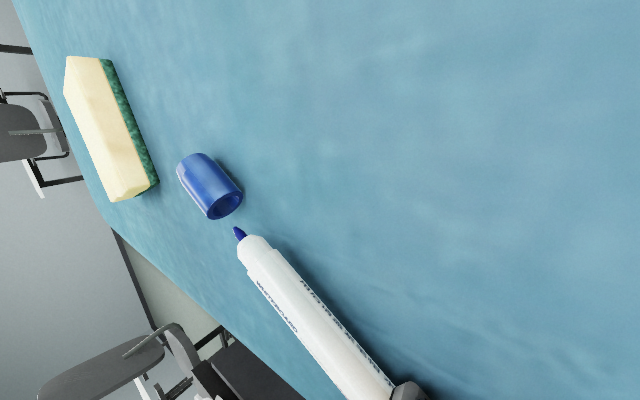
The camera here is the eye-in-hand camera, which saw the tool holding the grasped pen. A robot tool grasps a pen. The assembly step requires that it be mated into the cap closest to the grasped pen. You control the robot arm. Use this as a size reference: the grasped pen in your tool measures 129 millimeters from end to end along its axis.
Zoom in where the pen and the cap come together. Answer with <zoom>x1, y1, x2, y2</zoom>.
<zoom>170, 150, 290, 270</zoom>
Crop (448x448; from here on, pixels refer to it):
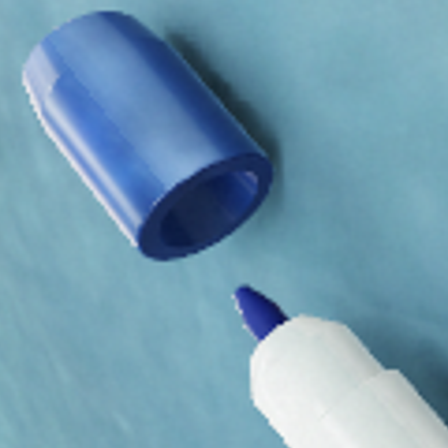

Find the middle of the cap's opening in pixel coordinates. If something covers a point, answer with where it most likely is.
(210, 209)

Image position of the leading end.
(240, 290)

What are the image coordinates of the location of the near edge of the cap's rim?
(193, 188)

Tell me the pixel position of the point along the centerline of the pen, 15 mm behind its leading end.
(317, 382)

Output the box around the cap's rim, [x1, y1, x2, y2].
[159, 170, 257, 247]

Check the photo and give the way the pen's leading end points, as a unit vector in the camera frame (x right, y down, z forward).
[-0.68, -0.69, 0.25]

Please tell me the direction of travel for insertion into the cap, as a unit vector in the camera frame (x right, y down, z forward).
[-0.67, -0.70, 0.25]

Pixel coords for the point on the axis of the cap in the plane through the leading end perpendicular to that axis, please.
(266, 279)

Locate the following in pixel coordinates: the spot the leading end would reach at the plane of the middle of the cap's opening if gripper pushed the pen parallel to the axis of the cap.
(183, 218)

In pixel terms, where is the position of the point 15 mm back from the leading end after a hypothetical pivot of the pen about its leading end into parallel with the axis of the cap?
(315, 384)

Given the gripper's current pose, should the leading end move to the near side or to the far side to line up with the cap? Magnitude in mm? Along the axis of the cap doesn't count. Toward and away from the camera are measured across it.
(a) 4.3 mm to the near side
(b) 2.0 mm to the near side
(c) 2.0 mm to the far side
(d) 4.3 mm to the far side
c

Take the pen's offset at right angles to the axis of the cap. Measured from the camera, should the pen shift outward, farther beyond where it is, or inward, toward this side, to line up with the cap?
Outward

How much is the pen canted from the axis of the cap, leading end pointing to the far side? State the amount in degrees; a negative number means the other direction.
0
